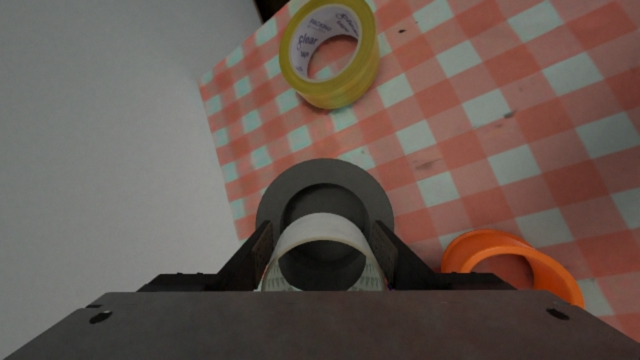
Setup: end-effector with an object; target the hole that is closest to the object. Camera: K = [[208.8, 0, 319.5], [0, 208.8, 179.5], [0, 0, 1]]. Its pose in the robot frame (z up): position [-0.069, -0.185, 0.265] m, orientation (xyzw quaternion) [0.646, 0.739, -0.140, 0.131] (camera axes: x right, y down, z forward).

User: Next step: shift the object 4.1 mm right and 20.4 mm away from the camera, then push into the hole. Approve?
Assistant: Not yet. That move goes the wrong way. Tilt the object's tail end 5° toward the camera, pivoting on its leading end. Move the object 4.1 mm right and 20.4 mm toward the camera. Then guide it straight in.

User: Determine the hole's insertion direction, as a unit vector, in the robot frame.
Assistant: [-0.07, -0.39, -0.92]

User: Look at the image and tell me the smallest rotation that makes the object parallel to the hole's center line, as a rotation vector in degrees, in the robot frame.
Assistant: [1, -5, 2]
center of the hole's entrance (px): (325, 228)
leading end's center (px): (322, 257)
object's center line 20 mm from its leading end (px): (322, 272)
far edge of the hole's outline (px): (327, 271)
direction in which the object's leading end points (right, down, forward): [-0.01, -0.17, 0.99]

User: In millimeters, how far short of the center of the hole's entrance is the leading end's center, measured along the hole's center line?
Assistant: Can't tell exactly at this size: about 2 to 23 mm. A closer look would help.
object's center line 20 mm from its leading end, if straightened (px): (322, 270)
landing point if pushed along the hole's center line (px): (321, 249)
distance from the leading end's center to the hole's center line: 20.8 mm
